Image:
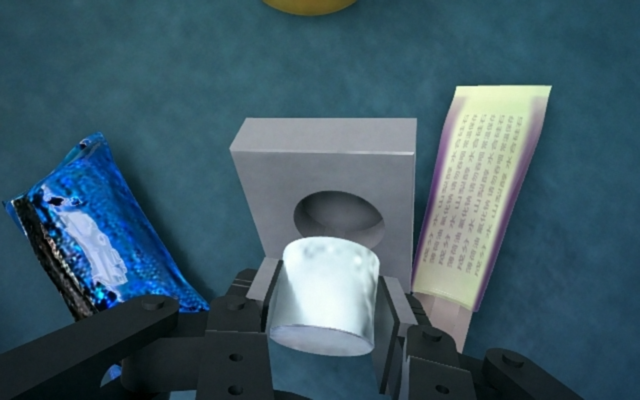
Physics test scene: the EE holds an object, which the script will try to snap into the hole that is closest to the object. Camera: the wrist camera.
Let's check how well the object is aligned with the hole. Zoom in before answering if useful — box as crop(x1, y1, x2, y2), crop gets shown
crop(210, 140, 470, 400)
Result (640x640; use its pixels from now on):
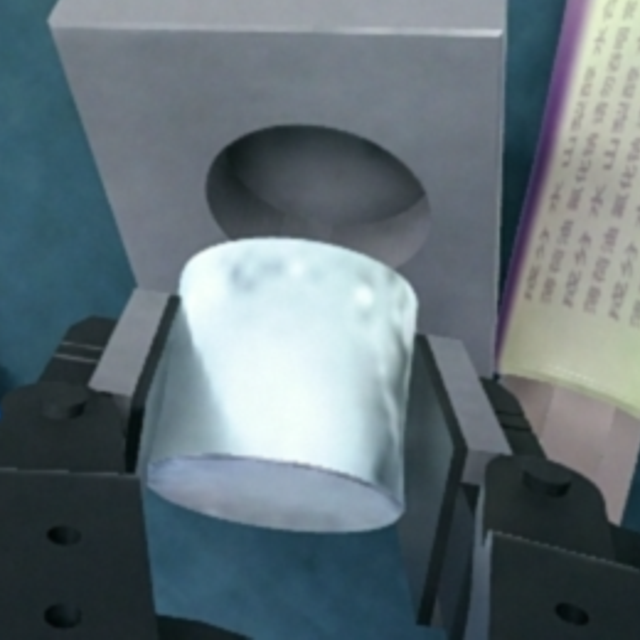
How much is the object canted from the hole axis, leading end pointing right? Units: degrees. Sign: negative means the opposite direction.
-5
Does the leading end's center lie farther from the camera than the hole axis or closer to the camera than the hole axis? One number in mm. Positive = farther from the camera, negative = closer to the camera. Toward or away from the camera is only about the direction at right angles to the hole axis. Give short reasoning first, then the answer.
Leading end at (298, 292), hole at (316, 207)
Gap along the axis ≈ 17.1 mm
Pushed straight in, it lands at (317, 206)
Its miss has a component of 1.8 px closer to the camera
Scale that way ≈ 4.19 px/mm
Offset = 1.8 / 4.19 = 0.4 mm
So: -0.4
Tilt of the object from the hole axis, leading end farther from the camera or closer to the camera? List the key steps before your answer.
If it were straight, the object would be seen about 54° from end-on
It's seen about 65° from end-on
Its back end leans 65 - 54 = 11° farther from the camera, so its leading end points closer to the camera
So: closer
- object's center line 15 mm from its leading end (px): (286, 390)
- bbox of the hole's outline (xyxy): [205, 124, 430, 280]
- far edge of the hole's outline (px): (300, 275)
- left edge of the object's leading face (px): (181, 275)
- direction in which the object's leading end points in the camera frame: [0.13, -0.84, 0.53]
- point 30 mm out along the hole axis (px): (280, 367)
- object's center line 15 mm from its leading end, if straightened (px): (279, 379)
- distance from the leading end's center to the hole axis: 0.5 mm
